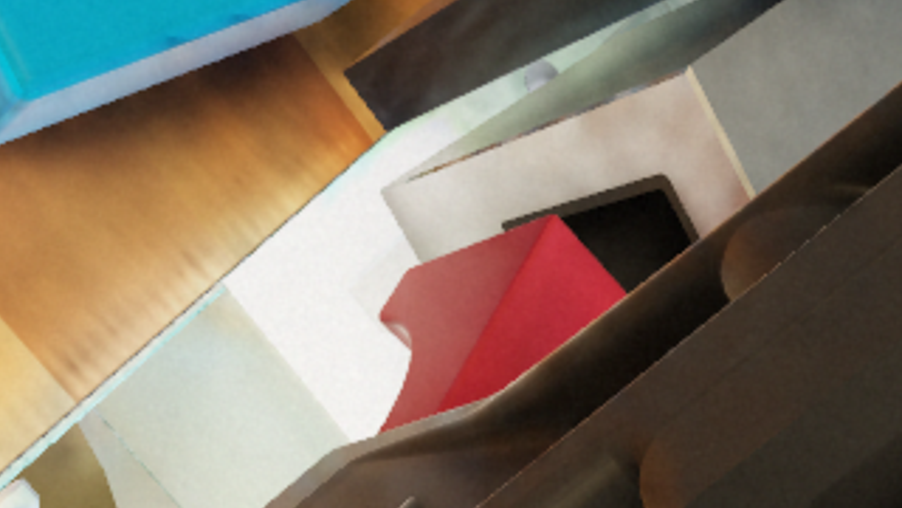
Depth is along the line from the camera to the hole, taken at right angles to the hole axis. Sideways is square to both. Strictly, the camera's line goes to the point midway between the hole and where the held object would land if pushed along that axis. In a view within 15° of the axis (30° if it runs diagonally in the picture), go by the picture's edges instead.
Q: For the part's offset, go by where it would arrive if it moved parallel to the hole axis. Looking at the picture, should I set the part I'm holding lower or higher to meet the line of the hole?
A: lower
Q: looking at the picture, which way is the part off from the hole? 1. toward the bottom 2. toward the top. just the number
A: 2
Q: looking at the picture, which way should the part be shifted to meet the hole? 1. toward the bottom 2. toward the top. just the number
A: 1
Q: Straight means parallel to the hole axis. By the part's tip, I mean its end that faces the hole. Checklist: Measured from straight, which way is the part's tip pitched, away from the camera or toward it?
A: The tip is pitched 3° away from the camera.
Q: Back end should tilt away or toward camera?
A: away
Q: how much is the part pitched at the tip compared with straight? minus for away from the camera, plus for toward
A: -3°
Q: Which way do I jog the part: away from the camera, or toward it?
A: toward
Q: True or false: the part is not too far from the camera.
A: False
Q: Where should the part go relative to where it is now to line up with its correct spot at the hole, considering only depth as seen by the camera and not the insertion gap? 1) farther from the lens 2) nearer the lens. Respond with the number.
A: 2
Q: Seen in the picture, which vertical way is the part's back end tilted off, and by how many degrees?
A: Down, 19°
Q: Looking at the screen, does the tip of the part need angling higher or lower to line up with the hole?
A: Lower
